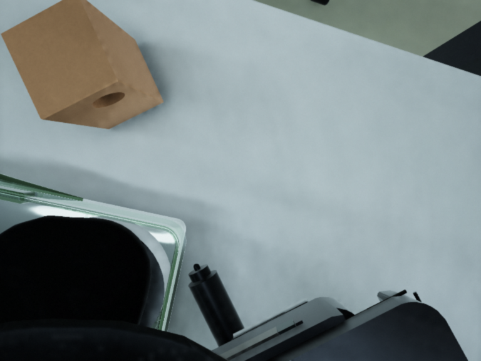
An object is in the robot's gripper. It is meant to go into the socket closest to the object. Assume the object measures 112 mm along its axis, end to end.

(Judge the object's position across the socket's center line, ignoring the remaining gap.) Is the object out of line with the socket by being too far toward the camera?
Yes
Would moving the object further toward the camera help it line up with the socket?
No
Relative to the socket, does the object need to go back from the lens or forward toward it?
Back from the lens, 5 mm.
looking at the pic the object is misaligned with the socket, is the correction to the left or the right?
to the left
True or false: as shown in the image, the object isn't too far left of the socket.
True
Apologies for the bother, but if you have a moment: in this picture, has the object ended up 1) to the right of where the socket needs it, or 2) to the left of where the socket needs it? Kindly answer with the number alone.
1
